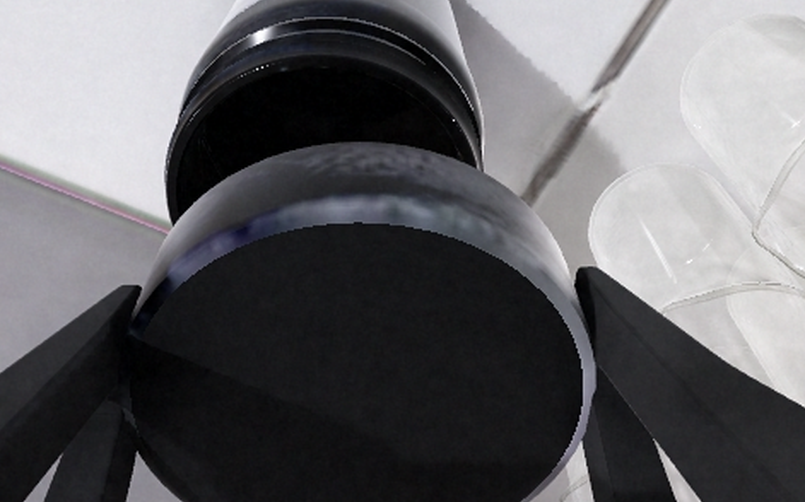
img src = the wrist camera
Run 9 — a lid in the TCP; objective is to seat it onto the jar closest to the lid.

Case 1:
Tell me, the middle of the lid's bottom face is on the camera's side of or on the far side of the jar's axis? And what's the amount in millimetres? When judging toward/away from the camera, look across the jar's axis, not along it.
Far side, 4.5 mm
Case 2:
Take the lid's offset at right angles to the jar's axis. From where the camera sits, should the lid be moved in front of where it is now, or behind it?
in front
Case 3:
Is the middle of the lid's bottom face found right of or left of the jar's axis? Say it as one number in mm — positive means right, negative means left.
7.8
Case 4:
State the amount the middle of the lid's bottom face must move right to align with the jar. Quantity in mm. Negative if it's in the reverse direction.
-7.8
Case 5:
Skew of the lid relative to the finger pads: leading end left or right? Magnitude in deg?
0°
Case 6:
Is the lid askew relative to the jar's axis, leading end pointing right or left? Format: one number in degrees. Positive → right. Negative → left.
0
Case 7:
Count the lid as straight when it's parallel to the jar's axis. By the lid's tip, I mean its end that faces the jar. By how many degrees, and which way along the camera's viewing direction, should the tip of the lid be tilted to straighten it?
2° away from the camera
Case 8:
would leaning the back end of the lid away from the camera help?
no
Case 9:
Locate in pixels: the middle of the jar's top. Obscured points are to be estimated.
[323, 203]
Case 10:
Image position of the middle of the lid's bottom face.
[360, 327]
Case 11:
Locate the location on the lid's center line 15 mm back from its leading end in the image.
[358, 400]
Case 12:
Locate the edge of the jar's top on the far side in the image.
[315, 329]
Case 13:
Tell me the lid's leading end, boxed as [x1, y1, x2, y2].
[146, 140, 572, 472]
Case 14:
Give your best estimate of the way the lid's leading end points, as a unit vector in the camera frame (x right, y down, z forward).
[-0.02, -0.47, 0.88]
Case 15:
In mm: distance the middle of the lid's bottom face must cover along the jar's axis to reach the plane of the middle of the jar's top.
28.4 mm
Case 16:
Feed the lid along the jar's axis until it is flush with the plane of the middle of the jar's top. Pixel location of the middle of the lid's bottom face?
[364, 228]
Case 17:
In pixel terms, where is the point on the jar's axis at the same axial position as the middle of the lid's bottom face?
[311, 299]
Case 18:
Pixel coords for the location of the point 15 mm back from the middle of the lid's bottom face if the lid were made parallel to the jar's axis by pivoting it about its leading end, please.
[358, 398]
